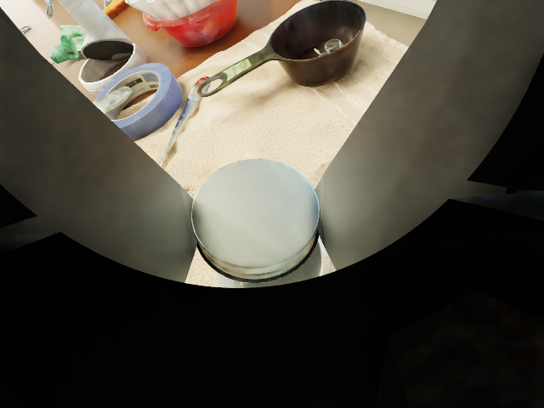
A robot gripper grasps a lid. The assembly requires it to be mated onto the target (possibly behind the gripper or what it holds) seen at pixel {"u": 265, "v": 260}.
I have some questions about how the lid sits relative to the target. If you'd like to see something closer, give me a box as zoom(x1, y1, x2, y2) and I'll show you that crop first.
zoom(130, 80, 420, 370)
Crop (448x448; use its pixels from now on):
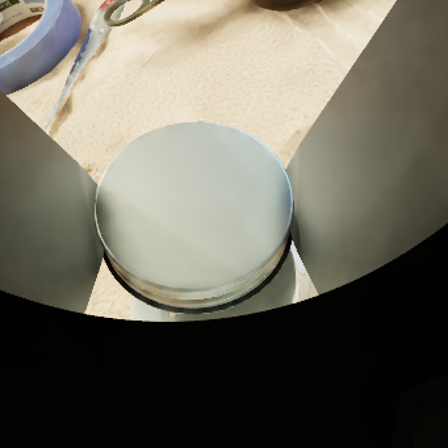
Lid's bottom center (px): (196, 220)
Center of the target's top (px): (209, 278)
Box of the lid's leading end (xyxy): [99, 145, 293, 314]
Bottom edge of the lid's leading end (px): (193, 315)
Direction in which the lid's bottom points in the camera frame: [0.01, 0.54, 0.84]
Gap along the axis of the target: 6 mm
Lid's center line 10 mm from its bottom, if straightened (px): (181, 199)

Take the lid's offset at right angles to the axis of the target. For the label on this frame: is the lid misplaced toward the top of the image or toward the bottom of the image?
Top

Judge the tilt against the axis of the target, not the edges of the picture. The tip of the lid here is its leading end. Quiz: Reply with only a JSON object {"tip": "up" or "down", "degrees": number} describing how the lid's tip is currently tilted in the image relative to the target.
{"tip": "down", "degrees": 2}

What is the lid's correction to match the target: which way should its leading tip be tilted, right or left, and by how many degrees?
Right, 15 degrees

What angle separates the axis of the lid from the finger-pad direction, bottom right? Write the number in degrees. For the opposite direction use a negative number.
0
